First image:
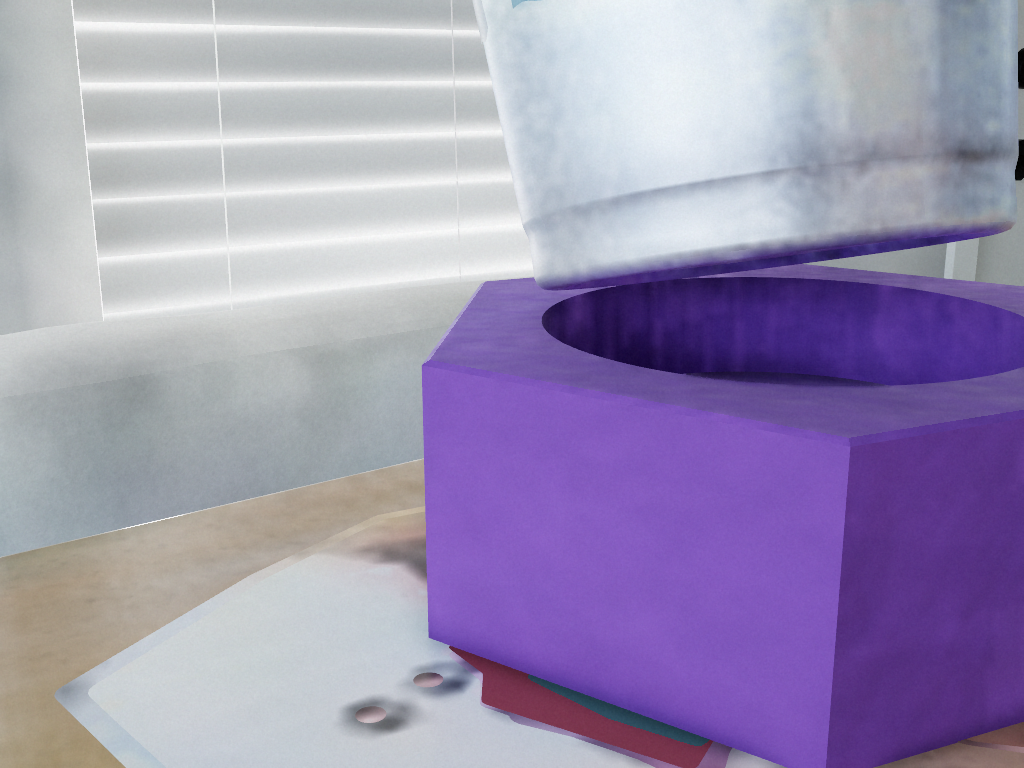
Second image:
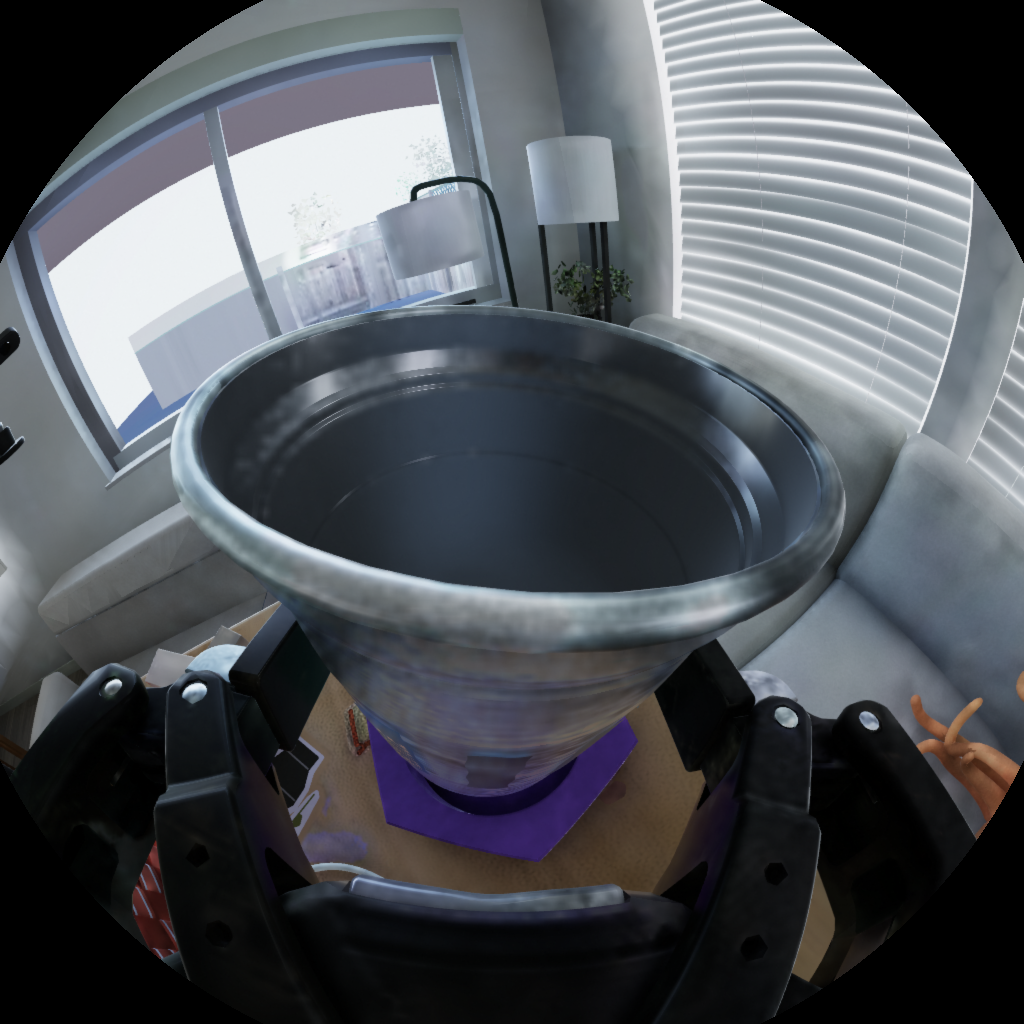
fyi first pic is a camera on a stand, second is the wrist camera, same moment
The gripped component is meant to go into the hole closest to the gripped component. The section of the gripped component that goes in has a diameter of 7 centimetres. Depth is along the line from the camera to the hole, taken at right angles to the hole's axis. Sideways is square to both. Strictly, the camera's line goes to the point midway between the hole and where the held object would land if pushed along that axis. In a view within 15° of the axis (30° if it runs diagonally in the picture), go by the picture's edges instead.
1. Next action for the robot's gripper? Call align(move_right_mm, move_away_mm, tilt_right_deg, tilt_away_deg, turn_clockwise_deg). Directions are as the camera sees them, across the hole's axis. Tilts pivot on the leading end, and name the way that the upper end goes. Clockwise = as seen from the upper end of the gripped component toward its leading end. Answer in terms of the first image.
align(3.1, 1.2, 9, -11, 0)
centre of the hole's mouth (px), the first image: (785, 320)
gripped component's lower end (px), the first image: (767, 263)
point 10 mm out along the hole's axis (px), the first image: (789, 253)
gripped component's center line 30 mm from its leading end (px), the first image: (743, 54)
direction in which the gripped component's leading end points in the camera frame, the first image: [0.12, 0.99, 0.05]
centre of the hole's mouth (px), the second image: (488, 725)
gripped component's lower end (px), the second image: (483, 710)
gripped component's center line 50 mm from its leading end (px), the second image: (489, 637)
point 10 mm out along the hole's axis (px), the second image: (482, 717)
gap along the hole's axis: 9 mm
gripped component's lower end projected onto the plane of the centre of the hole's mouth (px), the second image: (487, 717)
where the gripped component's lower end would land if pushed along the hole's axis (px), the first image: (763, 321)
